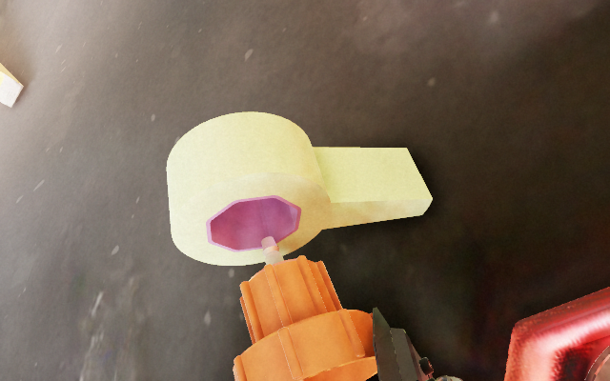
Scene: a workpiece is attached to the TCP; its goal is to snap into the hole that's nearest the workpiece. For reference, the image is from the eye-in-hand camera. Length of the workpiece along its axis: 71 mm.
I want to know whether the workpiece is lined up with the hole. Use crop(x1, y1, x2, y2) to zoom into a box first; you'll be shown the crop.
crop(120, 91, 410, 381)
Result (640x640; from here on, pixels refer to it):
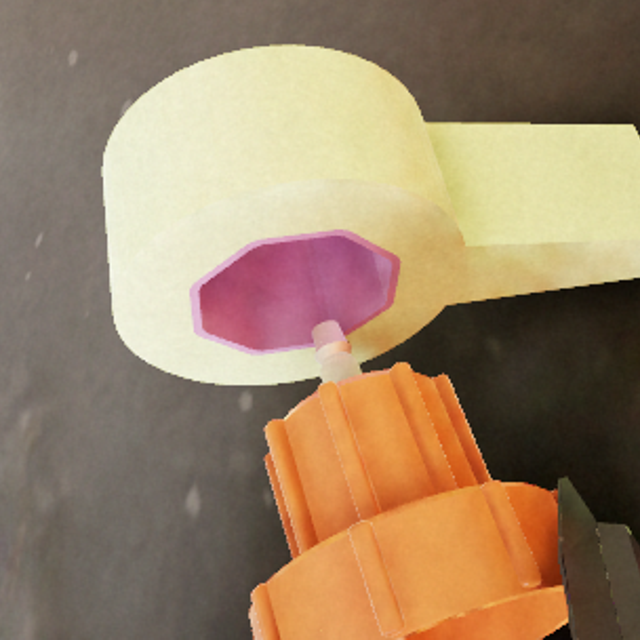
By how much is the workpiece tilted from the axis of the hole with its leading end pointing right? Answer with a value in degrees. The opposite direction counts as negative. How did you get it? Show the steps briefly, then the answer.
Leading end at [325, 328]
50 mm back along its center line: [401, 547]
If it were straight, that would be at [374, 552]
The difference has a component of 27.6 px right
At about 5.31 px/mm, that's 27.6 / 5.31 = 5.2 mm
Its rear end leans asin(5.2 / 50) = 6° that way, so its leading end points left
So: -6
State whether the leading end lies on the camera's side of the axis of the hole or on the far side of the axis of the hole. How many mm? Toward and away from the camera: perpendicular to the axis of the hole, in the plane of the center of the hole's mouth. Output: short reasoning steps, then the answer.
Leading end at [325, 328], hole at [296, 297]
Gap along the axis ≈ 4.8 mm
Pushed straight in, it lands at [321, 310]
Its miss has a component of 18.2 px away from the camera
Scale that way ≈ 2.46 px/mm
Offset = 18.2 / 2.46 = 7.4 mm
So: 7.4 mm to the far side
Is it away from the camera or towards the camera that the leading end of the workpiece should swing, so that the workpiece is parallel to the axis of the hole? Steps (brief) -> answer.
If it were straight, the workpiece would be seen about 59° from end-on
It's seen about 61° from end-on
Its rear end leans 61 - 59 = 2° away from the camera, so its leading end points towards the camera
So: Away
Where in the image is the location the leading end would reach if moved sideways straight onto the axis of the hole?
[300, 315]
